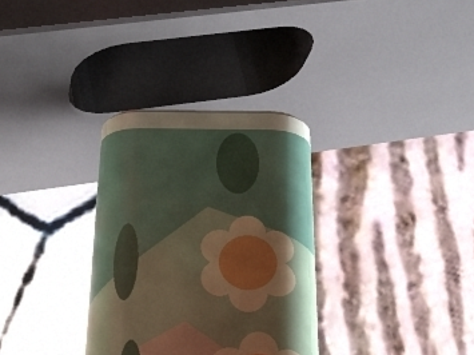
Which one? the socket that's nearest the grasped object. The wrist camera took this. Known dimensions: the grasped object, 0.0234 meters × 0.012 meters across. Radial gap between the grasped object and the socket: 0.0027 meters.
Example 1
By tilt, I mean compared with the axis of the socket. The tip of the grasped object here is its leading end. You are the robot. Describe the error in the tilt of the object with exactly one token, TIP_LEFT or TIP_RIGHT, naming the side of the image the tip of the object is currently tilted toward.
TIP_RIGHT
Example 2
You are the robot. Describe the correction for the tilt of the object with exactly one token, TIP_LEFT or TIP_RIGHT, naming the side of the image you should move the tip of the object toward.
TIP_LEFT
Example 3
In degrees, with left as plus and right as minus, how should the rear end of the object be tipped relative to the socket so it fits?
-13°
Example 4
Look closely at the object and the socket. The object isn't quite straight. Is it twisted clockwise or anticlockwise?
anticlockwise
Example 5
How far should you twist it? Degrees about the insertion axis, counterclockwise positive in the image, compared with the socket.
-11
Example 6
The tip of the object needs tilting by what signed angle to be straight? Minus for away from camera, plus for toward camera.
+6°
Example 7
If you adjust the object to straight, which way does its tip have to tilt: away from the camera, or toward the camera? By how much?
Toward the camera, 6 degrees
